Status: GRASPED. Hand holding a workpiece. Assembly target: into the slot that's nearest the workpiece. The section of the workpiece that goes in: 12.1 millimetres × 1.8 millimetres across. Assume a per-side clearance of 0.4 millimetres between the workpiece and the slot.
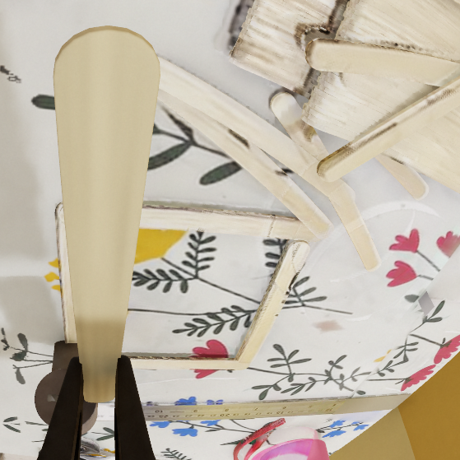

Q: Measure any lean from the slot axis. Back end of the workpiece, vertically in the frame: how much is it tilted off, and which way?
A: 7°, up

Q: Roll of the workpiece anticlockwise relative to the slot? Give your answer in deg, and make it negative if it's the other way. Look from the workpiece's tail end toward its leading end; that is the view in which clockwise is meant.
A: +7

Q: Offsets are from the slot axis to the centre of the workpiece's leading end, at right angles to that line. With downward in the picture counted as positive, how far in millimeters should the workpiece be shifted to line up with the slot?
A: -2.4 mm

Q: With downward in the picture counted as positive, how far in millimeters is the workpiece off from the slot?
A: +2.4 mm

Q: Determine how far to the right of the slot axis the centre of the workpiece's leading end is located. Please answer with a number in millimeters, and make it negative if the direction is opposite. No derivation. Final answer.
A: +14.8

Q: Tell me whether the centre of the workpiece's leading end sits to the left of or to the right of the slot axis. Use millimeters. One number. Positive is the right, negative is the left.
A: +14.8

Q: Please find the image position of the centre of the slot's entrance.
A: [65, 398]

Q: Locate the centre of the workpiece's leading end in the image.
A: [99, 400]

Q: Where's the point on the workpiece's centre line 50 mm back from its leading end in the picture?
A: [99, 353]

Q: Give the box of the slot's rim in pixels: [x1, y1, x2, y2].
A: [50, 394, 80, 402]

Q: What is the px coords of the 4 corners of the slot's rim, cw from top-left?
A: [51, 394], [80, 396], [79, 402], [50, 400]

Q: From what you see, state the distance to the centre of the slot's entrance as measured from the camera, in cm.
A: 17.2 cm

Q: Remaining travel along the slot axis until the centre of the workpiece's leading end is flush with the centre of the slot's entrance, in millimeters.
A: Can't tell exactly from nearly end-on: probably 1 to 19 mm. A look from the side would settle it.

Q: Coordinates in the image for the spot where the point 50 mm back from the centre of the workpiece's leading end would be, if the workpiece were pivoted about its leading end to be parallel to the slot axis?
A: [99, 373]

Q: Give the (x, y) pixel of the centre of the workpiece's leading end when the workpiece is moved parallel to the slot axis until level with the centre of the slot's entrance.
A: [99, 404]
